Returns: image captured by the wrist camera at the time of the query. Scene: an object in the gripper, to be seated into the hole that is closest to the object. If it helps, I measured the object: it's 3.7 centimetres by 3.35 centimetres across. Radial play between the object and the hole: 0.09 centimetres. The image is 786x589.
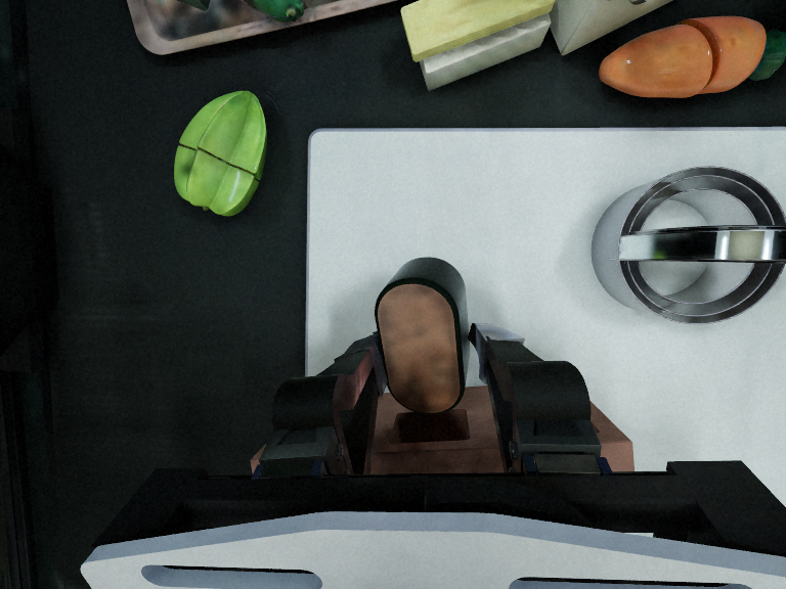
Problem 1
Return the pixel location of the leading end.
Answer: (433,394)
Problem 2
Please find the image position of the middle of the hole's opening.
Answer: (429,425)
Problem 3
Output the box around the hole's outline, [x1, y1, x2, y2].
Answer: [387, 408, 470, 444]
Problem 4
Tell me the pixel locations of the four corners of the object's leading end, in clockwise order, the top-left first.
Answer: (424,375), (452,376), (444,417), (411,415)
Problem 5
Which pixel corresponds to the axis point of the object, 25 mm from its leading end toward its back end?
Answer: (428,351)
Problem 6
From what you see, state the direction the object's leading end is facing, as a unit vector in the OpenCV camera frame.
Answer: [0.14, 0.93, 0.35]
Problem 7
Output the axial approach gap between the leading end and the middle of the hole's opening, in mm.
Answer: 16.0 mm
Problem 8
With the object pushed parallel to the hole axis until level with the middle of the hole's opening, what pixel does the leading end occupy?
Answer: (437,424)
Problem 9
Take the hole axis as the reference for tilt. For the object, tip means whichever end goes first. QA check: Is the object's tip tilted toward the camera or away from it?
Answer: The tip is tilted 16° away from the camera.
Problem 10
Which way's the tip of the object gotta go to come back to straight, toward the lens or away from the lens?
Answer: Toward
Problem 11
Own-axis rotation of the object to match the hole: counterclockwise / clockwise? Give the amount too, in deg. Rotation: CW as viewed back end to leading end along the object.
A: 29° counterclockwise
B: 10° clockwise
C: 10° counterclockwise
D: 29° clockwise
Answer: C
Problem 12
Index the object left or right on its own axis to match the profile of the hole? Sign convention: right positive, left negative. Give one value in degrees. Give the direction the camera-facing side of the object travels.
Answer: 10
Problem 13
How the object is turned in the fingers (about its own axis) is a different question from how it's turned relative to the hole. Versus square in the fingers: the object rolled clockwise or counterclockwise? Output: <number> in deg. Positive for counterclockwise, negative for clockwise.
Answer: -10
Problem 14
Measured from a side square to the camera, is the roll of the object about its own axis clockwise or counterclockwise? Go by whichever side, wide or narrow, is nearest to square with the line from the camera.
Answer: Clockwise
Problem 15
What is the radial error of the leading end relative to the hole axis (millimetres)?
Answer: 3.7 mm
